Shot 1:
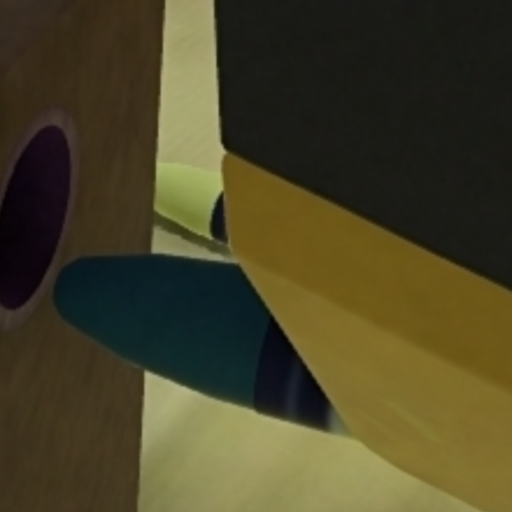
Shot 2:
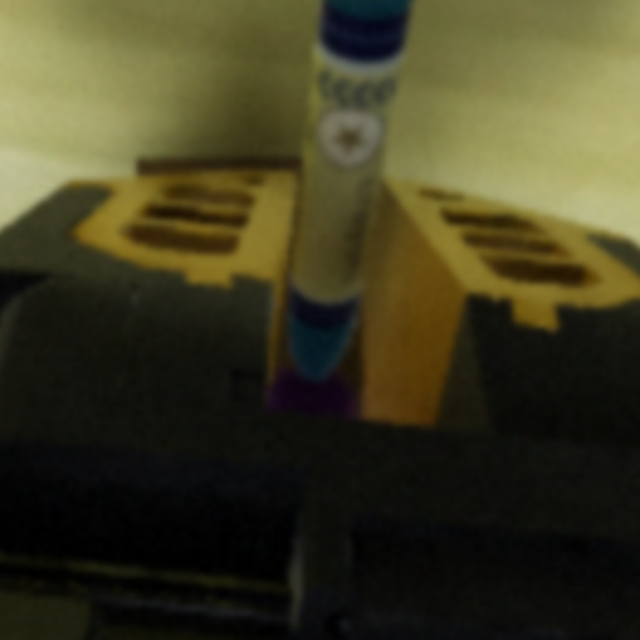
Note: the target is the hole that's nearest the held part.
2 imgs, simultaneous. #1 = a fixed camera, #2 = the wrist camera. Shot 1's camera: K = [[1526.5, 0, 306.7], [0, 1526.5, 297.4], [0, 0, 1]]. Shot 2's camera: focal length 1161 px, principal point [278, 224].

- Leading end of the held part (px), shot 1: [61, 286]
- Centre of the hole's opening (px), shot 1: [33, 218]
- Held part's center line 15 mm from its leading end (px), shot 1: [252, 337]
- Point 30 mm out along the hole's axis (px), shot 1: [431, 319]
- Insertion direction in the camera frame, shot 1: [-0.96, -0.24, 0.16]
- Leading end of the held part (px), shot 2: [313, 372]
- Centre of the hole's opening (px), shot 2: [308, 407]
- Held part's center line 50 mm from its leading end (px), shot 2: [348, 130]
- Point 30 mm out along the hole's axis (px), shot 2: [322, 278]
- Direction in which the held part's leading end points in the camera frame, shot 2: [-0.07, 0.69, 0.72]
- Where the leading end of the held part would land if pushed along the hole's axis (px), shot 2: [312, 382]
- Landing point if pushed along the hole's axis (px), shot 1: [28, 277]
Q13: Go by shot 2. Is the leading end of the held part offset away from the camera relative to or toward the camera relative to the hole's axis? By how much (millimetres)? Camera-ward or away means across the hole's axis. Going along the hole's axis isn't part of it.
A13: Away, 5 mm
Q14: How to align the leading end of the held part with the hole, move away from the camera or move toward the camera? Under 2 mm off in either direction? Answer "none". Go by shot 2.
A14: Toward
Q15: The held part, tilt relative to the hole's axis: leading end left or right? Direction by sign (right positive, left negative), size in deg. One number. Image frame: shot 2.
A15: -1
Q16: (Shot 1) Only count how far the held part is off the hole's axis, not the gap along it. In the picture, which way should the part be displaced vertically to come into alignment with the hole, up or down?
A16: Up
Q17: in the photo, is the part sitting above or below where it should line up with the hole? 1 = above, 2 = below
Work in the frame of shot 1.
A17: 2
